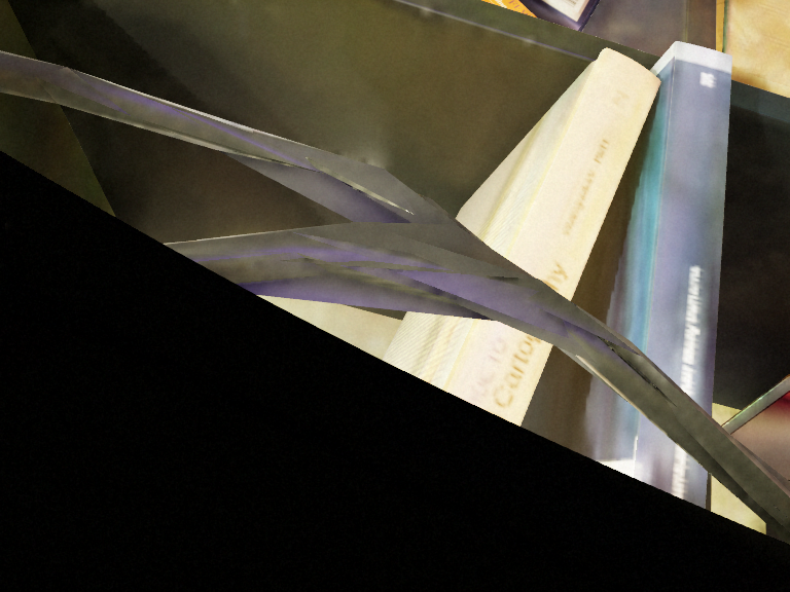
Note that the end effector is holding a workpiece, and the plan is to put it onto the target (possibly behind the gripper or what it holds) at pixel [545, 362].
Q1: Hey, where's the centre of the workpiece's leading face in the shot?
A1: (468, 375)
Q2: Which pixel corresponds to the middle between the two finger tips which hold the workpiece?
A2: (384, 574)
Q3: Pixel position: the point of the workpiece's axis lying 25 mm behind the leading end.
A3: (421, 348)
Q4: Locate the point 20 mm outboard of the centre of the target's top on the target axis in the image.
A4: (505, 351)
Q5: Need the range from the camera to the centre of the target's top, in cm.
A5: 30.2 cm
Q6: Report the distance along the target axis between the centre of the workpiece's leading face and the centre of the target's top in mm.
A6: 36.1 mm
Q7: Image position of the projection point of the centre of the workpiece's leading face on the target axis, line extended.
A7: (473, 343)
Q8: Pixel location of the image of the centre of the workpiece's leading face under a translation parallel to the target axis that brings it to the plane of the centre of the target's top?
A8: (543, 395)
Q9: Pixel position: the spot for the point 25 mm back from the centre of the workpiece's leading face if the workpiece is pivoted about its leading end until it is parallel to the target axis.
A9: (416, 362)
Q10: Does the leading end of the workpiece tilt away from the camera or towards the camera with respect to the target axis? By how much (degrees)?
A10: Away, 1 degree
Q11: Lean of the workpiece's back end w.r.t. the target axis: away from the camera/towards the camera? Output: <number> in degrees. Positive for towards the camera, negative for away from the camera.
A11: 1
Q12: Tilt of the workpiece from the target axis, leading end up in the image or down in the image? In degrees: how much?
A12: Down, 15 degrees
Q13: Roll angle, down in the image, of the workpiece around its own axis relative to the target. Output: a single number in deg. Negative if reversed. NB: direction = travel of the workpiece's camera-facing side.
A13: -1
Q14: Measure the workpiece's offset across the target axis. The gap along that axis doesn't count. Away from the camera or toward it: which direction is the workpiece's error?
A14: Toward the camera.
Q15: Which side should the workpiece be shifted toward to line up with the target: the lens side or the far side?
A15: the far side
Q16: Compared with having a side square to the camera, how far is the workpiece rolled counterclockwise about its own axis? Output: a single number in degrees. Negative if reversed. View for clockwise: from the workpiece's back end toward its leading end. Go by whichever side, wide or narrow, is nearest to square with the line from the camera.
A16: 17
